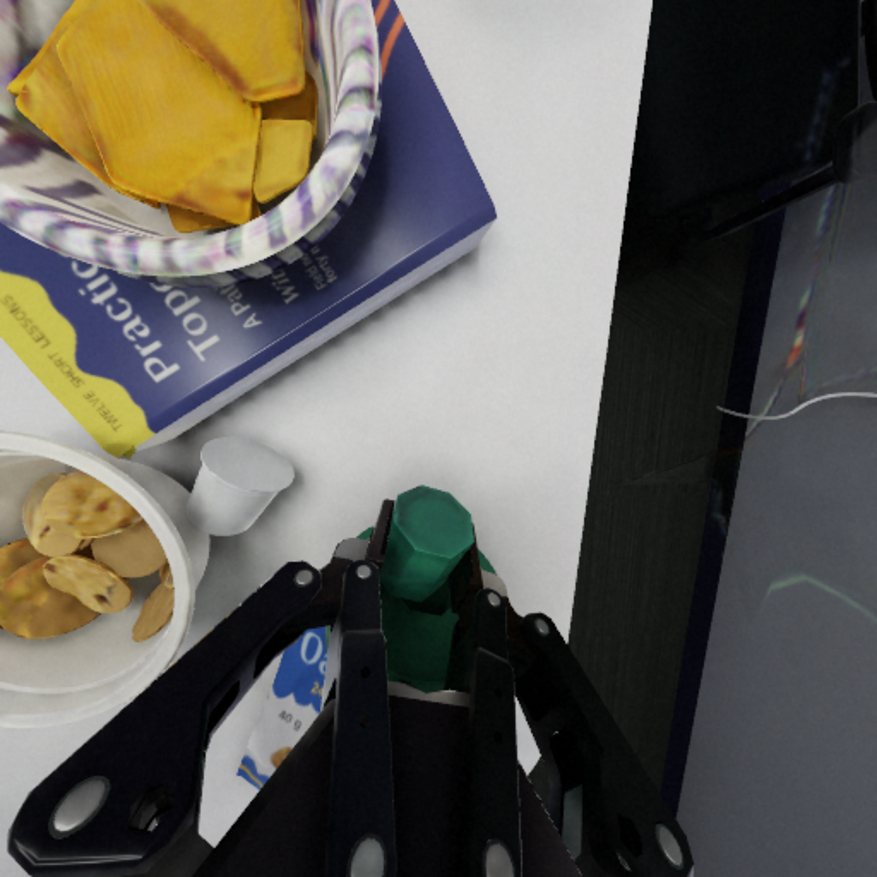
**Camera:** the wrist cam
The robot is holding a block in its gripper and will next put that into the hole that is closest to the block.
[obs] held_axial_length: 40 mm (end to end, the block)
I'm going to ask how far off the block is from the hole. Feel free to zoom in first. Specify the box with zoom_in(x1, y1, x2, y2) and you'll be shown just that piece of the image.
zoom_in(290, 440, 500, 650)
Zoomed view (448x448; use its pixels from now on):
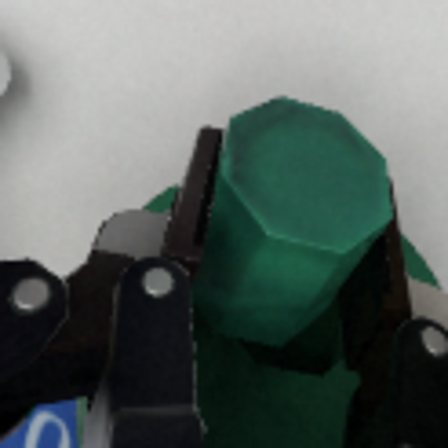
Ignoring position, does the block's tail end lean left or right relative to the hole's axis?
Right
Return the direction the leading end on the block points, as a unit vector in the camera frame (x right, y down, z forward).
[-0.34, 0.78, 0.53]
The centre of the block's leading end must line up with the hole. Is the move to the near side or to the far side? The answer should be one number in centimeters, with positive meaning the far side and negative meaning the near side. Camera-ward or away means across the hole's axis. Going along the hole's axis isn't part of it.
0.41
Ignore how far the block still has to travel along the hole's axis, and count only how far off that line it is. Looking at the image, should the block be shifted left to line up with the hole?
No
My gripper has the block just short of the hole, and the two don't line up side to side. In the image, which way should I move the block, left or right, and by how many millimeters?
Right, 11.2 mm
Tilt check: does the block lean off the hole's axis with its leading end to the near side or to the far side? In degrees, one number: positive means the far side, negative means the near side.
8
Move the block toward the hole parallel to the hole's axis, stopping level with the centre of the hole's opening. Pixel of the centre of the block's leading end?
(245, 292)
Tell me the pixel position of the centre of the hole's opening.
(290, 297)
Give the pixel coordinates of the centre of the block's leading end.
(256, 263)
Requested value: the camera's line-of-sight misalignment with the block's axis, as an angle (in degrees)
34°
